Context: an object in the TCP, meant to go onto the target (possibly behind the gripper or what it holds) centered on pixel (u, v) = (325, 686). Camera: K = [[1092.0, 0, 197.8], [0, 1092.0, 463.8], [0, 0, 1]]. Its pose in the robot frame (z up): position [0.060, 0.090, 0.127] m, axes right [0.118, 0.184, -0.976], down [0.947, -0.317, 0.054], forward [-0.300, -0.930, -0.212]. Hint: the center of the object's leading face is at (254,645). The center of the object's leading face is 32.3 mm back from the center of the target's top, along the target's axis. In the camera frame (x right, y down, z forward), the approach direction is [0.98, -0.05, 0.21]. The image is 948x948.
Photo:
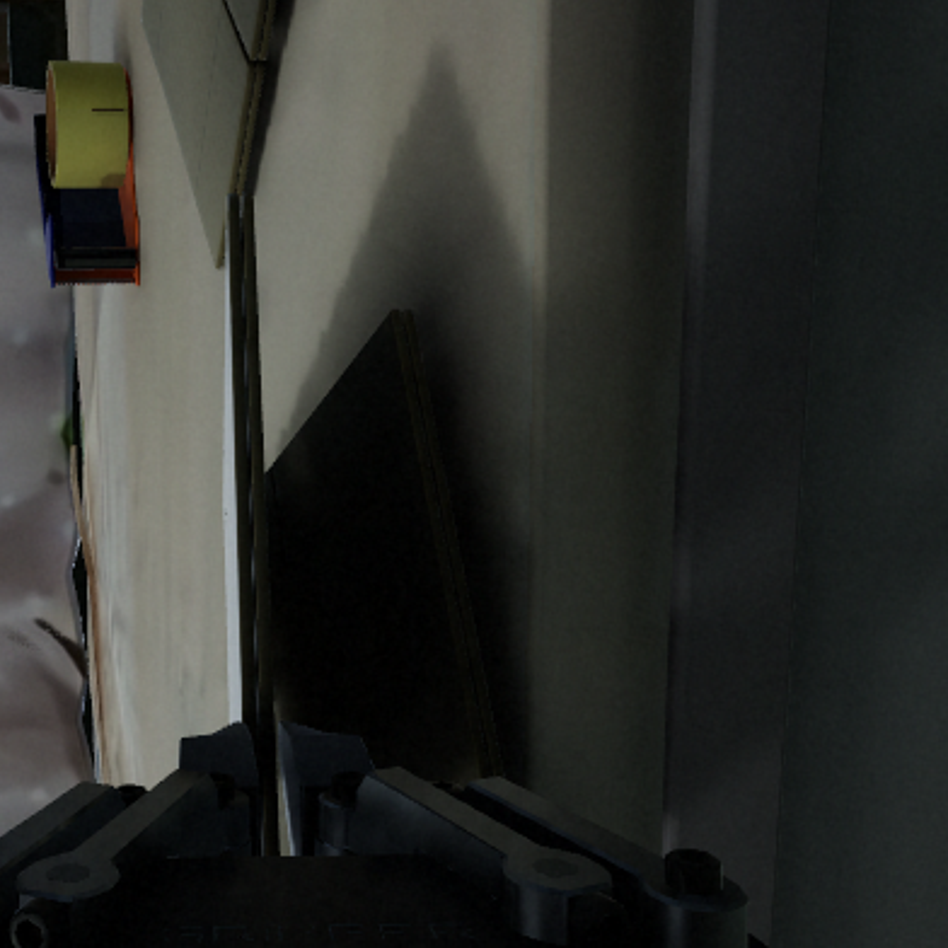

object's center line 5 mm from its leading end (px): (237,645)
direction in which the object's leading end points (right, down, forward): [1.00, -0.02, -0.01]
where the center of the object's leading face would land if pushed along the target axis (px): (355,635)
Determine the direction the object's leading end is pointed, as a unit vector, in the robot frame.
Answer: [0.10, 0.20, -0.97]
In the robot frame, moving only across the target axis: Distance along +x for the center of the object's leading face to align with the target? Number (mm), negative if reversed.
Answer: 10.7
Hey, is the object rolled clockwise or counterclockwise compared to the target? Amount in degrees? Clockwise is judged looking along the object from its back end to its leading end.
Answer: 6 degrees counterclockwise
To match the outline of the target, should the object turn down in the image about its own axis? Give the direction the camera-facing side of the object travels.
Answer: yes
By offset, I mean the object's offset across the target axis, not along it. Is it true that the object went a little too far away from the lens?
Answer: No
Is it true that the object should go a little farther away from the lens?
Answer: Yes
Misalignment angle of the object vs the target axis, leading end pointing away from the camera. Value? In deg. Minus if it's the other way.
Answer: -12
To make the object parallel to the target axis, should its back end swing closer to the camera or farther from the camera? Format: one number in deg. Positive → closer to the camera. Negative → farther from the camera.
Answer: 12
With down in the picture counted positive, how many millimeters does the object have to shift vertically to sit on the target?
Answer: 14.9 mm
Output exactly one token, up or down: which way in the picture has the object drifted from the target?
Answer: up
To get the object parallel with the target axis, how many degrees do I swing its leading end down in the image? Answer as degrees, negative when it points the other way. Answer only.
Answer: -5
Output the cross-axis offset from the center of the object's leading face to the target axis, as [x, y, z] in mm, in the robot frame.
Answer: [10.7, -36.6, 0.0]
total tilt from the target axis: 13 degrees
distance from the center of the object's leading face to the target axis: 38.2 mm
